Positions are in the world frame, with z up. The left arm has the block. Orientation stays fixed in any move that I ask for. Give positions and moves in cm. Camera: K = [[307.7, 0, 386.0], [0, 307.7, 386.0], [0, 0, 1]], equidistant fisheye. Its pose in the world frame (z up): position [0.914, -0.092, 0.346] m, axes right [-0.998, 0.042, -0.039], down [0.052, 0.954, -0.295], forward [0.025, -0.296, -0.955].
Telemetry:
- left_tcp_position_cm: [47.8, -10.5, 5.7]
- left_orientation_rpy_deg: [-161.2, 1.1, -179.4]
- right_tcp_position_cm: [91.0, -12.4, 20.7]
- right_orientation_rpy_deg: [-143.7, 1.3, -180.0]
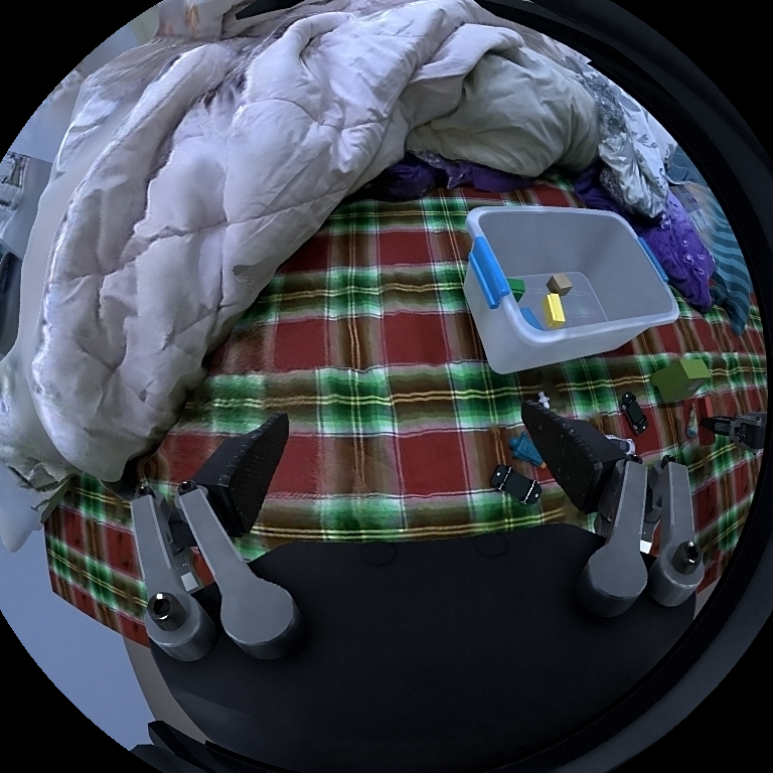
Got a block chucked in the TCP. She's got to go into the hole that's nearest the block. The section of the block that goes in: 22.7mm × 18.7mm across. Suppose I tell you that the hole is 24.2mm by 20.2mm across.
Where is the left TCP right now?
[47.8, -10.5, 5.7]
